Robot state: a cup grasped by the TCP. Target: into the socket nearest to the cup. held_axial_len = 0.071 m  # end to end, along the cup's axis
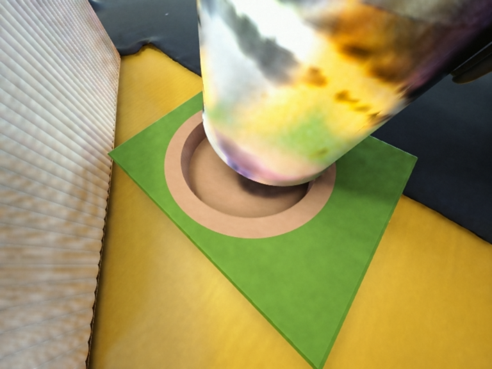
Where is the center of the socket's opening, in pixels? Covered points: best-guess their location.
[247, 151]

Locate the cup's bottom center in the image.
[274, 118]

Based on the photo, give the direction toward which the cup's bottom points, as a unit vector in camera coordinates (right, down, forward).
[-0.10, 0.23, 0.97]

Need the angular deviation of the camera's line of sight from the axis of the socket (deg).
38.8°

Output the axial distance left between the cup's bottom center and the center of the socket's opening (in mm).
14 mm

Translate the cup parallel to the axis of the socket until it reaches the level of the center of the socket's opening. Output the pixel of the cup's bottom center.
[271, 139]

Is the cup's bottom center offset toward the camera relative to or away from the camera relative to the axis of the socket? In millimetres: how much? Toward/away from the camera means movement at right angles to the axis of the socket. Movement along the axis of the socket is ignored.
Away, 9 mm

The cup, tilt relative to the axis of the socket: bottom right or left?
Left

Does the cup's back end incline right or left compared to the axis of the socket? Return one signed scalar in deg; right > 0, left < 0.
9.0

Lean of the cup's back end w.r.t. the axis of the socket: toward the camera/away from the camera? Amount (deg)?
Toward, 13.2°

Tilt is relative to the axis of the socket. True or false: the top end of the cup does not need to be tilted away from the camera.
False

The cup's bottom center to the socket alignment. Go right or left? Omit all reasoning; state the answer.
Left

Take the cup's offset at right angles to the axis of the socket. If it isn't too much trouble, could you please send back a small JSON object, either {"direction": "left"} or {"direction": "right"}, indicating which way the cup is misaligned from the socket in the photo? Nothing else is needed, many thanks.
{"direction": "right"}
